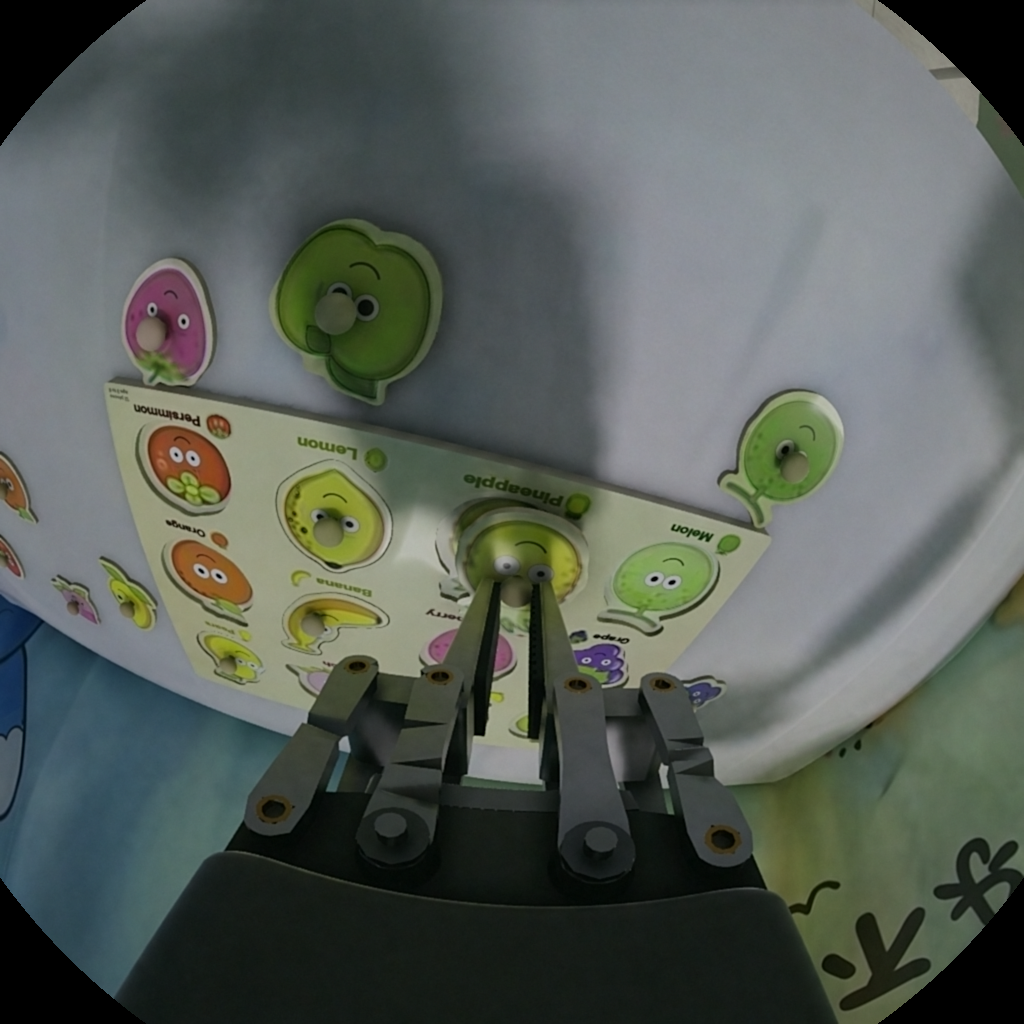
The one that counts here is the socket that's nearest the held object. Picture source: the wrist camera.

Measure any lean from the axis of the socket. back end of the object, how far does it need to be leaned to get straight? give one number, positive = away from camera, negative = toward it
+3°

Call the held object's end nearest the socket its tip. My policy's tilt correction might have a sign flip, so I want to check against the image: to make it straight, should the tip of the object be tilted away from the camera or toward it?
The tip should be tilted toward the camera.

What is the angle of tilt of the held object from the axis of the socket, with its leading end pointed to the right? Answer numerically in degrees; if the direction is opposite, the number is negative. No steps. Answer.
4

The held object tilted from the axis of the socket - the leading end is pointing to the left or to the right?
Right

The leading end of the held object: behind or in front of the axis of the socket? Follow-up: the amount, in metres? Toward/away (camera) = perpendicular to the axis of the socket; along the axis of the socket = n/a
In front, 0.002 m

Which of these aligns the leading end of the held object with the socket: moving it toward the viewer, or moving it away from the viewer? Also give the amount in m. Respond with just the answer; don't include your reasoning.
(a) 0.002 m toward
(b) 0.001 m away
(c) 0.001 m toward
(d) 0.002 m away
d

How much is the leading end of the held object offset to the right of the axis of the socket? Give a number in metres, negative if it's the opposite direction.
0.009

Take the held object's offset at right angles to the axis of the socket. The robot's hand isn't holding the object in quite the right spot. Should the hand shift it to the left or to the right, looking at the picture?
It should shift it to the left.

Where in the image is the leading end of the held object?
(518, 576)

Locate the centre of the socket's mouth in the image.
(495, 563)

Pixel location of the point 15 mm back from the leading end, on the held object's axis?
(516, 604)

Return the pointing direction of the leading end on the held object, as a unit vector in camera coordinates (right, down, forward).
[0.06, -0.55, 0.83]

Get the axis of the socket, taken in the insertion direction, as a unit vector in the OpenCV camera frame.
[0.00, -0.59, 0.81]

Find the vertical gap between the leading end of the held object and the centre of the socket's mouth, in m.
0.010 m

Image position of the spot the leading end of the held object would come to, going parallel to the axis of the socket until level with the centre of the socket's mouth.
(518, 559)

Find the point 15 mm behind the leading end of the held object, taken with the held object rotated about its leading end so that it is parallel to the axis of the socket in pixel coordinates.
(519, 606)
